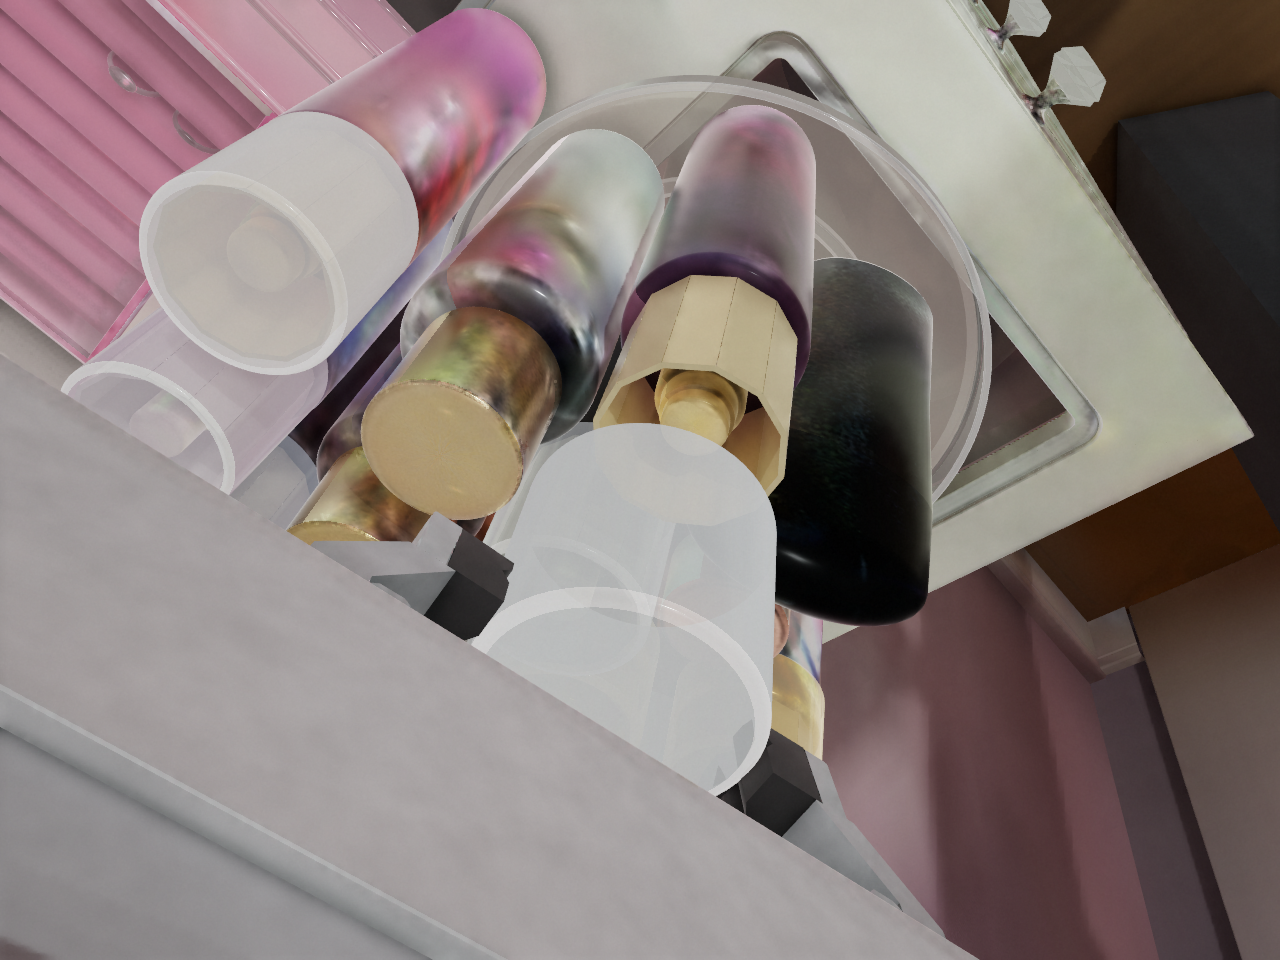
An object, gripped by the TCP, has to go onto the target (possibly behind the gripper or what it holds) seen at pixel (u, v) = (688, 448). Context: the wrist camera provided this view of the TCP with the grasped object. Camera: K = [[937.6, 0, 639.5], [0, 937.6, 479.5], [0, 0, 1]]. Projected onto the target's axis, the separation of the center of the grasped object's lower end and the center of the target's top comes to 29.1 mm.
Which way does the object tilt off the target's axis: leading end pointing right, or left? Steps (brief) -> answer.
Leading end at (649, 531)
30 mm back along its center line: (625, 639)
If it were straight, that would be at (618, 644)
The difference has a component of 6.3 px right
At about 5.97 px/mm, that's 6.3 / 5.97 = 1.1 mm
Its tail end leans asin(1.1 / 30) = 2° that way, so its leading end points left
Answer: left
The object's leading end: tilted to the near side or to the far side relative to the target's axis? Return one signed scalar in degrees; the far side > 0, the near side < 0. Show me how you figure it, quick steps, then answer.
If it were straight, the object would be seen about 41° from end-on
It's seen about 38° from end-on
Its tail end leans 41 - 38 = 3° to the near side, so its leading end points to the far side
Answer: 3
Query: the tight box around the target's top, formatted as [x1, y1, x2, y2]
[593, 363, 786, 525]
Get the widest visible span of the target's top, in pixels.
195
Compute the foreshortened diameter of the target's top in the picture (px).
159
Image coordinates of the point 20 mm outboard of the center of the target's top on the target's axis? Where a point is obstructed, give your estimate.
(674, 504)
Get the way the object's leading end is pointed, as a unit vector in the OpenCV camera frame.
[0.14, -0.56, 0.82]
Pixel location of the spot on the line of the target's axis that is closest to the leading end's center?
(667, 533)
